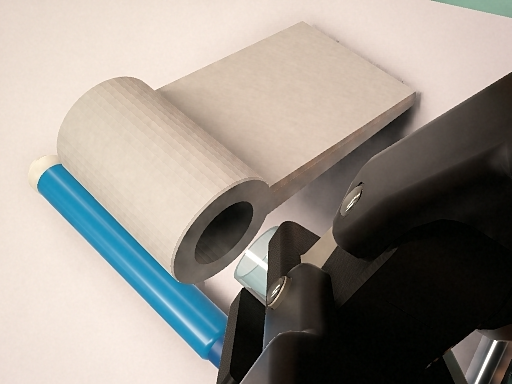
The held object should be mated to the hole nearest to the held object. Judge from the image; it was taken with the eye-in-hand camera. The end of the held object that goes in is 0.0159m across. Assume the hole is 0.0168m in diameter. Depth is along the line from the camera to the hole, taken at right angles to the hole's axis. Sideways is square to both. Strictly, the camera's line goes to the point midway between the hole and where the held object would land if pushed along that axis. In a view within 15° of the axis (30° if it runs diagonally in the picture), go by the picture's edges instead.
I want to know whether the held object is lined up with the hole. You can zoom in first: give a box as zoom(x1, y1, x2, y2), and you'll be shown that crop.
zoom(180, 160, 330, 310)
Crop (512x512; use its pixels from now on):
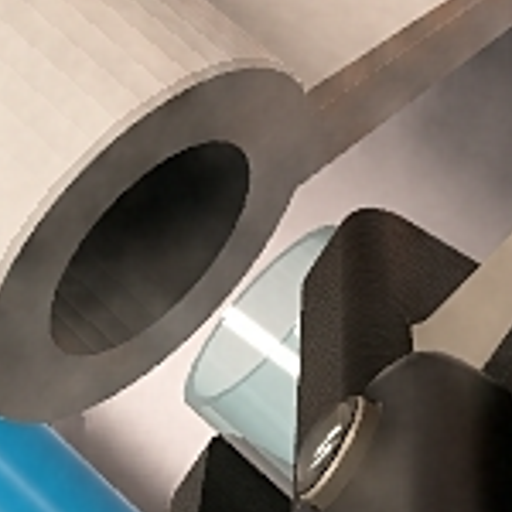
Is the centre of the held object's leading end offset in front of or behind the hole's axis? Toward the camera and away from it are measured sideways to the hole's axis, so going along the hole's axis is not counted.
behind
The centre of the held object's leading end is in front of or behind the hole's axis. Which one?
behind
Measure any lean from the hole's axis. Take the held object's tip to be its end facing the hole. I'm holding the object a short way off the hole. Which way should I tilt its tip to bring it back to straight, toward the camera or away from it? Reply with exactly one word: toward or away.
away
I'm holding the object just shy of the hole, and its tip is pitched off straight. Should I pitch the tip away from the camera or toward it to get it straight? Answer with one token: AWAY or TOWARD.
AWAY
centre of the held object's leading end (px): (265, 317)
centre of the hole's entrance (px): (152, 250)
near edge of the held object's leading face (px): (240, 293)
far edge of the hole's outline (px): (194, 286)
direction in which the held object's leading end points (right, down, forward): [-0.73, -0.59, 0.34]
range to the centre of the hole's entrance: 12.9 cm
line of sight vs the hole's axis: 64°
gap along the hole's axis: 4 mm
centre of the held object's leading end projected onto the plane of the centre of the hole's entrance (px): (221, 278)
